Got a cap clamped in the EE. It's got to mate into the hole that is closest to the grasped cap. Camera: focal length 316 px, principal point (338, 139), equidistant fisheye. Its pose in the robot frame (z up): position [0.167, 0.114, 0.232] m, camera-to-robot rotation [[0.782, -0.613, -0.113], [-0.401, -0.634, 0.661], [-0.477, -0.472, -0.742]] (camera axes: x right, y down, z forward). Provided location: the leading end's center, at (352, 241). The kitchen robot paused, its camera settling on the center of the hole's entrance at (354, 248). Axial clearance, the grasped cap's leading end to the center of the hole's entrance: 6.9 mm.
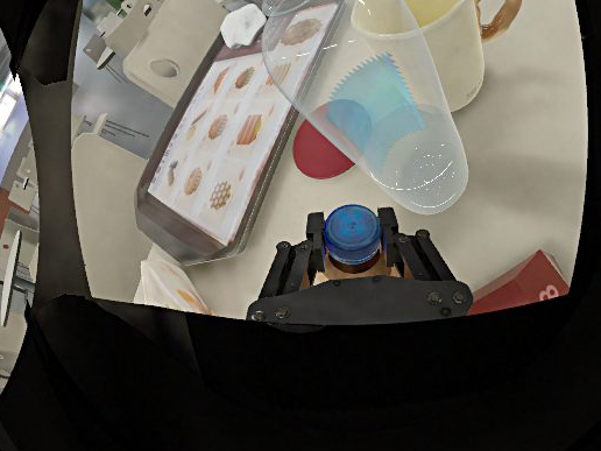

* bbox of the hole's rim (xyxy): [327, 225, 381, 273]
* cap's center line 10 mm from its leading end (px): (352, 232)
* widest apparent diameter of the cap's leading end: 54 px
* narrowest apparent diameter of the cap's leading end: 45 px
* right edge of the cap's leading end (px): (379, 239)
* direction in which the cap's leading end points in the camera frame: [0.06, 0.76, 0.65]
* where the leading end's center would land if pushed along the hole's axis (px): (353, 246)
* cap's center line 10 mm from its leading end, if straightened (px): (352, 233)
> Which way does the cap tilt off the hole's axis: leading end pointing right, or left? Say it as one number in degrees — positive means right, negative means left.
-1
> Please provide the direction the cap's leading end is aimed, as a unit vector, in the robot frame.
[-0.49, -0.07, -0.87]
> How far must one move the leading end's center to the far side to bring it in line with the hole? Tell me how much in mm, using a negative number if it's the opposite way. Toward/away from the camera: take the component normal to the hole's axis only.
-1.8
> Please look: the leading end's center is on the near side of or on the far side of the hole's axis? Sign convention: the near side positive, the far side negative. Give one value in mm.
-1.8
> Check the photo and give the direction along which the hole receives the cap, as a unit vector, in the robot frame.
[-0.46, 0.00, -0.89]
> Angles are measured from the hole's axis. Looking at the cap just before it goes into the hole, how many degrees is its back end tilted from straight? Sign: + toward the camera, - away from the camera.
-5°
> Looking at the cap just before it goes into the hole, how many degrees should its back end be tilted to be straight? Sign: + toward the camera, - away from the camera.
+5°
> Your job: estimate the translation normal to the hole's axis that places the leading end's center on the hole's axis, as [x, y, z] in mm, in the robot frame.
[-0.2, -1.8, 0.1]
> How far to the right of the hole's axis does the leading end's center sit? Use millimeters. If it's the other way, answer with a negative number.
-0.4
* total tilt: 5°
